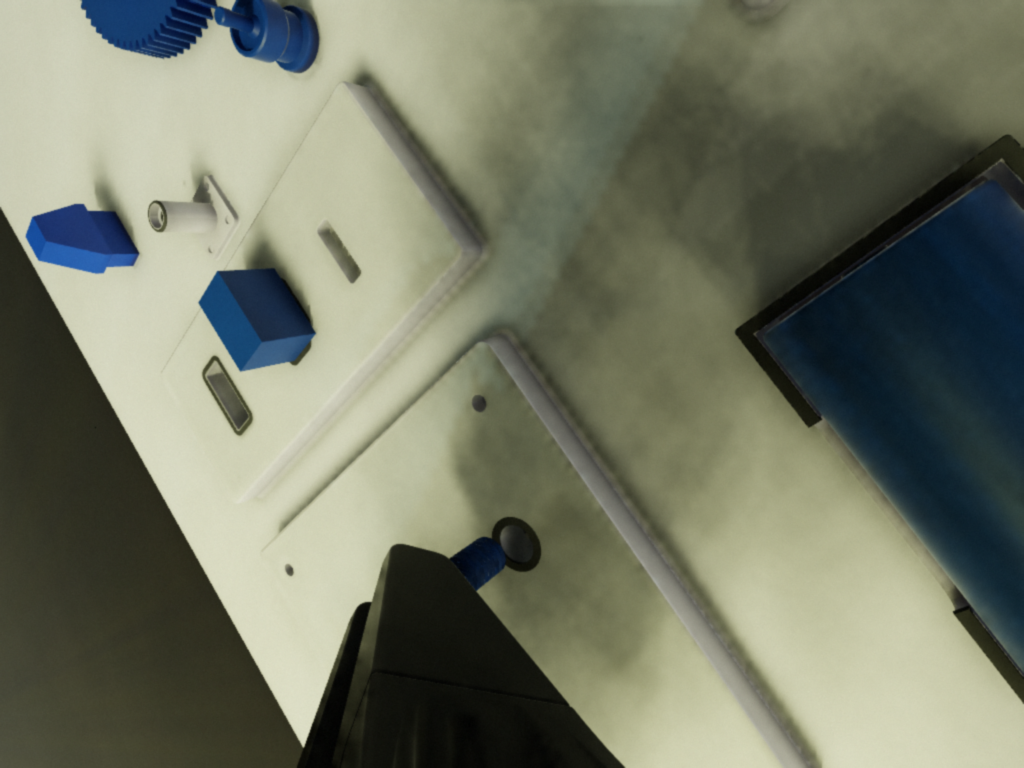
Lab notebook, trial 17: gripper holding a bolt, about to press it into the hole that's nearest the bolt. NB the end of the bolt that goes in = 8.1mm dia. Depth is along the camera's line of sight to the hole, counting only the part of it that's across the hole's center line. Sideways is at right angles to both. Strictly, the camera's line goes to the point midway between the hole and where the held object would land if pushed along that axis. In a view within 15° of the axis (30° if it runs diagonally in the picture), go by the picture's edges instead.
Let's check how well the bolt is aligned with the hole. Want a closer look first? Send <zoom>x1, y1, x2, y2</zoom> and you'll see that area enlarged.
<zoom>420, 480, 530, 590</zoom>
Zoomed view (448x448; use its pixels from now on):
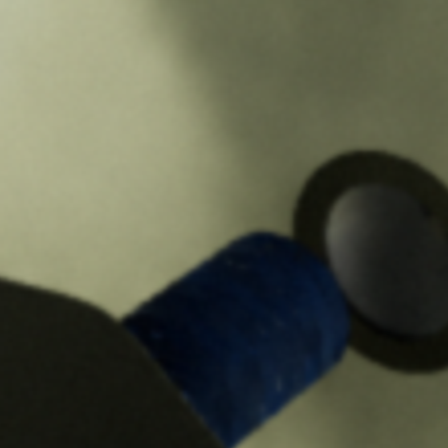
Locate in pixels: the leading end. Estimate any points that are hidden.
(282, 303)
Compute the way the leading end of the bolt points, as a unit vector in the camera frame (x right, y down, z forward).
[0.52, -0.18, 0.84]
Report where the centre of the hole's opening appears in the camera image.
(390, 263)
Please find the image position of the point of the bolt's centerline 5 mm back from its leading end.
(227, 345)
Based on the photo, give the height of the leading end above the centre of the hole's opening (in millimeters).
8 mm
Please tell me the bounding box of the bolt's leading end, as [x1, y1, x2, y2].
[217, 227, 350, 379]
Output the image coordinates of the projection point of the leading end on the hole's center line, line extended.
(306, 328)
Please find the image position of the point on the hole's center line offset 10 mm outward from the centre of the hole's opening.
(287, 343)
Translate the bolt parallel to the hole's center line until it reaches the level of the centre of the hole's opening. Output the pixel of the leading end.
(367, 239)
